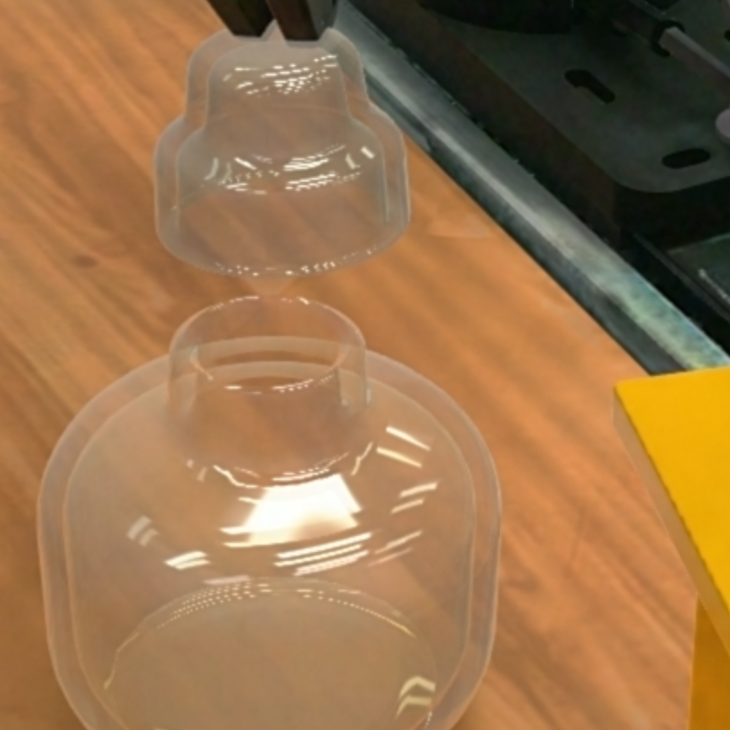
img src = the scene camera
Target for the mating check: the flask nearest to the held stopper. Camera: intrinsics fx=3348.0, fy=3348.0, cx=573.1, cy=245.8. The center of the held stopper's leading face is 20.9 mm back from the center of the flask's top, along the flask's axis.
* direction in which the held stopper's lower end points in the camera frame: [0.02, 0.90, 0.44]
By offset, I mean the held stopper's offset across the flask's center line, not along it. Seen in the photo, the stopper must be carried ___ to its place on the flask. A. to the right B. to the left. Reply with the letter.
B
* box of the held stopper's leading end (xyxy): [156, 171, 410, 281]
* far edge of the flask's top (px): [266, 289]
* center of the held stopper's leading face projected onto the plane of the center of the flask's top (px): [285, 338]
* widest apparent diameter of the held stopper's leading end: 254 px
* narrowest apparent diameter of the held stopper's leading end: 108 px
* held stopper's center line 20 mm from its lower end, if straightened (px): [281, 111]
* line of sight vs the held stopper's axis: 65°
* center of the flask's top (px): [267, 340]
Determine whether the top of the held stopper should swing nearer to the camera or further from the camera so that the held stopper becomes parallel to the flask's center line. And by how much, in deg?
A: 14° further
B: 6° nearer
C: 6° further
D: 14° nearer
B
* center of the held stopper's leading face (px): [283, 225]
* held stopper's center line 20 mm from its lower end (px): [276, 105]
